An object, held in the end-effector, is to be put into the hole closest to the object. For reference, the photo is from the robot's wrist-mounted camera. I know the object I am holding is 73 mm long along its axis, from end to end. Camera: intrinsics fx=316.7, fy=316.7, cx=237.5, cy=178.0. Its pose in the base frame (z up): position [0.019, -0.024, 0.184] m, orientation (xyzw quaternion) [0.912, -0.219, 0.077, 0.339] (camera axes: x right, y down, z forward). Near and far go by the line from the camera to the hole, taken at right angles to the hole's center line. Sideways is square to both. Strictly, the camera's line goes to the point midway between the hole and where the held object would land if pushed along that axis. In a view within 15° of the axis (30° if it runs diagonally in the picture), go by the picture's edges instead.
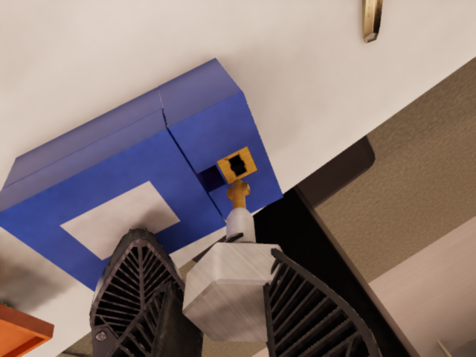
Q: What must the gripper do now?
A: Tilt the object's rear end 14° right and 6° away from the camera, pivoting on its leading end. Shift the object 3 mm right and 1 mm towards the camera. Then guide it straight in.

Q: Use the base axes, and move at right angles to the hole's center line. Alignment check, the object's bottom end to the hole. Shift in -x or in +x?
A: +x

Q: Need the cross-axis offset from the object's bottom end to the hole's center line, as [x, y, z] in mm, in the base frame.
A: [3.4, 0.8, 0.0]

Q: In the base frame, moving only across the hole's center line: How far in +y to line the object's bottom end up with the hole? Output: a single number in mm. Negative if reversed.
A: 1

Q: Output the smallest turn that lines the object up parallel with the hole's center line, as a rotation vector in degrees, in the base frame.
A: [6, 14, 0]

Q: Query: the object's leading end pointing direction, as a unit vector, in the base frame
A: [0.24, -0.11, -0.97]
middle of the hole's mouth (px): [237, 166]
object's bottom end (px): [237, 180]
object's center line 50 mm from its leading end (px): [241, 259]
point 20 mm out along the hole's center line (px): [249, 189]
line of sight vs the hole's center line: 39°
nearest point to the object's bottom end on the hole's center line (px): [243, 176]
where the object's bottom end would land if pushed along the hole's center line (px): [232, 170]
